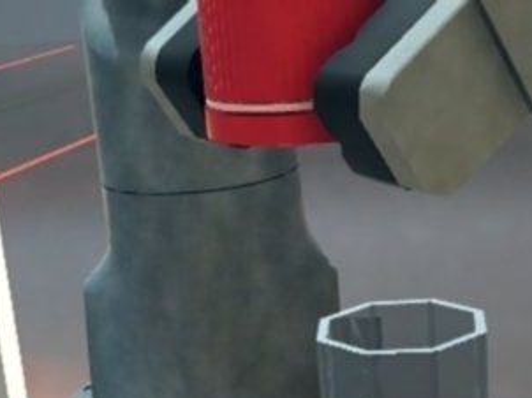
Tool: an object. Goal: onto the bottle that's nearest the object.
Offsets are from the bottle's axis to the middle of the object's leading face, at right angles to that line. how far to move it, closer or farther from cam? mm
farther, 1.5 mm

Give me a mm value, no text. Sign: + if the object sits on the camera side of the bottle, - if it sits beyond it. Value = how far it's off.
1.5

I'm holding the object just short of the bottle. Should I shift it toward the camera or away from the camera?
I should shift it away from the camera.

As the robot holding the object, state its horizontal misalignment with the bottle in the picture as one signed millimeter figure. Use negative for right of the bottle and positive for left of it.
+9.7 mm
